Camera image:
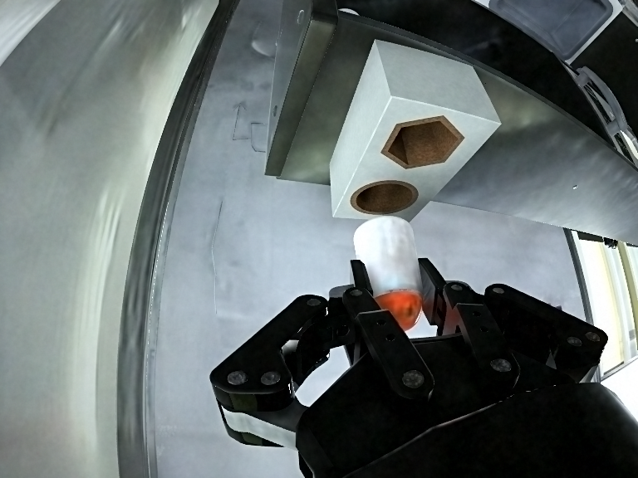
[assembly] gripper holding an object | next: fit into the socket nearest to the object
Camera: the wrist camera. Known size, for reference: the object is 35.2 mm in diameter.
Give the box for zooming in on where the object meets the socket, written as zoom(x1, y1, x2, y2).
zoom(250, 130, 500, 380)
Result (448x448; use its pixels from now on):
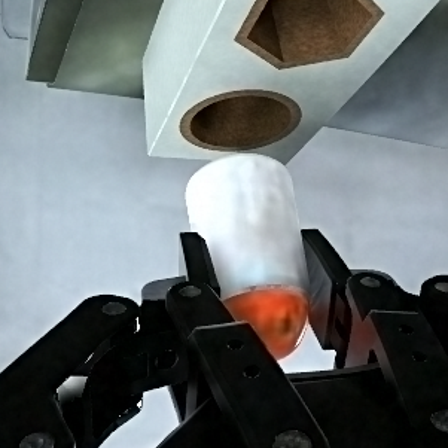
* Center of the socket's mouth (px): (240, 123)
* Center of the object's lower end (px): (238, 185)
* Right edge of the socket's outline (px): (291, 117)
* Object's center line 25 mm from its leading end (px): (248, 250)
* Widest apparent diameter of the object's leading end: 105 px
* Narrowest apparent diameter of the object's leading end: 64 px
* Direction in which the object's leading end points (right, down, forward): [-0.01, -0.79, 0.61]
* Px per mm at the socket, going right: 2.8
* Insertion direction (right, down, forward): [-0.03, -0.92, 0.38]
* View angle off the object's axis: 53°
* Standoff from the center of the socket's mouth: 25.1 mm
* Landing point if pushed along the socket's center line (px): (229, 119)
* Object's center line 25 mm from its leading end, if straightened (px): (245, 258)

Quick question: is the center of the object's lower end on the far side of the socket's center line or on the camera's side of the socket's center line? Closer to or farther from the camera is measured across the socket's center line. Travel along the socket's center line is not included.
Camera's side

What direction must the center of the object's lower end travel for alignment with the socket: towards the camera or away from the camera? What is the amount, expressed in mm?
4.0 mm away

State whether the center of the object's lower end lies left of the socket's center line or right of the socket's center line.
Left

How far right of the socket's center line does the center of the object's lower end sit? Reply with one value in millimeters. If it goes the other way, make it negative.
-3.6

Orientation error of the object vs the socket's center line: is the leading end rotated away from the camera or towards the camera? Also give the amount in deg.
15° away

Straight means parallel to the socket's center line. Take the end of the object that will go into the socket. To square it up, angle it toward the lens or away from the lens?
Toward the lens

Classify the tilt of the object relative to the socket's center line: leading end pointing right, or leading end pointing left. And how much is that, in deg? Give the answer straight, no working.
3° left

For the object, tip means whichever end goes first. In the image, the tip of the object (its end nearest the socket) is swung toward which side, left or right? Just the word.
left
